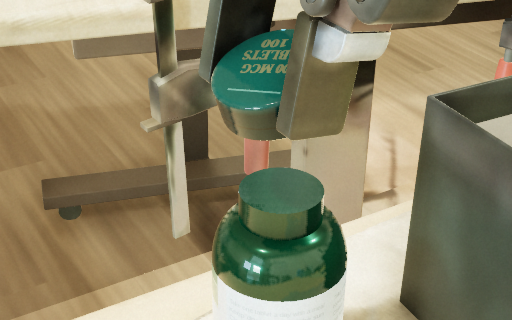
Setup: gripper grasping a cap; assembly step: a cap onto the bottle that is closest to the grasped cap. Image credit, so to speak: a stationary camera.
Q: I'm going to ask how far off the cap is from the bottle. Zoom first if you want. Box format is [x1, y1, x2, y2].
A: [140, 20, 400, 280]
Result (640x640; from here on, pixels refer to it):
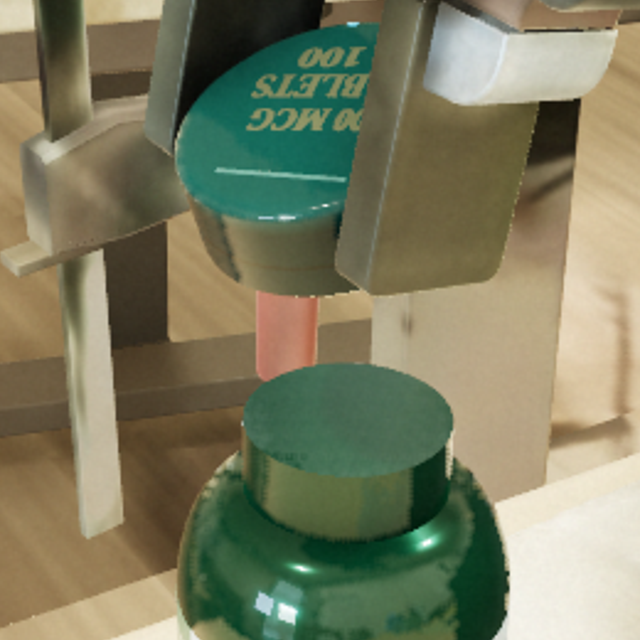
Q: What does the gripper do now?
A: Tilt the cap's upper end 15.7° right and 12.4° farther from the camera, pivoting on its bottom. Move the cap 0.9 mm right and 8.1 mm farther from the camera. Then push it straight on.
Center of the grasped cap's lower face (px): (348, 195)
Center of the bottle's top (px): (348, 417)
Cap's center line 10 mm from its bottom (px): (328, 136)
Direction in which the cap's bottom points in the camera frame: [0.27, 0.71, 0.65]
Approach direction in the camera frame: [-0.01, 0.86, 0.51]
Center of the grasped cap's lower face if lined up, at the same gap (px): (356, 168)
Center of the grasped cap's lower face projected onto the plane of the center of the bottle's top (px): (340, 448)
